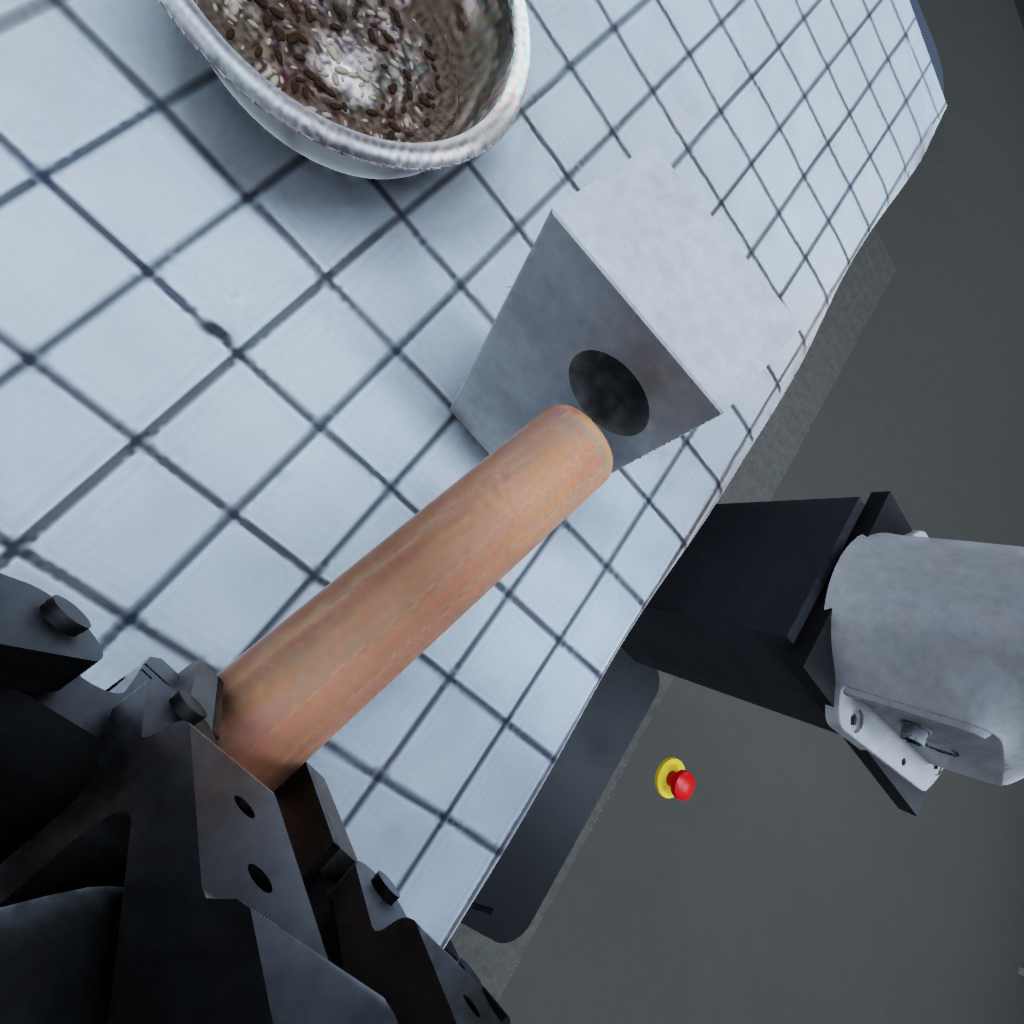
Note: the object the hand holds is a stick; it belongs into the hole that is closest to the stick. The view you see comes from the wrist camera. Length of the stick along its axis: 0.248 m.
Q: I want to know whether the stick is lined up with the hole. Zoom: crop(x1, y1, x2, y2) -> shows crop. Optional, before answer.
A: crop(370, 290, 770, 690)
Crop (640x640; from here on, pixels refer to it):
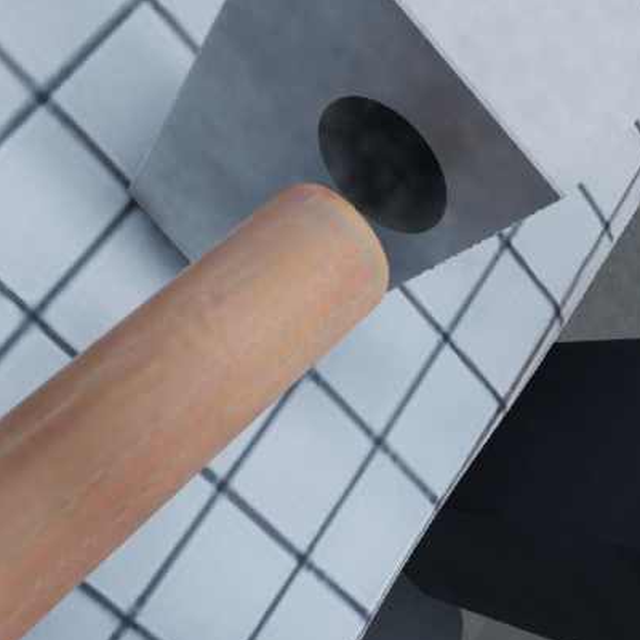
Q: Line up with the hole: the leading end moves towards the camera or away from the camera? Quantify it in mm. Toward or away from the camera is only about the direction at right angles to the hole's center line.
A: Towards, 2 mm
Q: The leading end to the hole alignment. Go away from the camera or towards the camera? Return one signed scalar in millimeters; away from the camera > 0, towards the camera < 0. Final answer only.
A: -2
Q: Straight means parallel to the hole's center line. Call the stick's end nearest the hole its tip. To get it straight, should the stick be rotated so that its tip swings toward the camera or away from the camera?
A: Away from the camera
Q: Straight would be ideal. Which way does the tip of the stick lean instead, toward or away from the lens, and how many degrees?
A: Toward the lens, 2°
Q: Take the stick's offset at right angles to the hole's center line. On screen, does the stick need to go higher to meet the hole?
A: Yes
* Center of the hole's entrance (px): x=379, y=168
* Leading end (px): x=340, y=238
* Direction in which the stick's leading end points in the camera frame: [0.71, -0.62, 0.34]
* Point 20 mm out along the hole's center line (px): x=312, y=229
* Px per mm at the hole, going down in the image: 5.3
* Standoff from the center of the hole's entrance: 15 mm
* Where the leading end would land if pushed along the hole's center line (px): x=389, y=191
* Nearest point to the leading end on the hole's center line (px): x=329, y=214
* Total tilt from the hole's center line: 3°
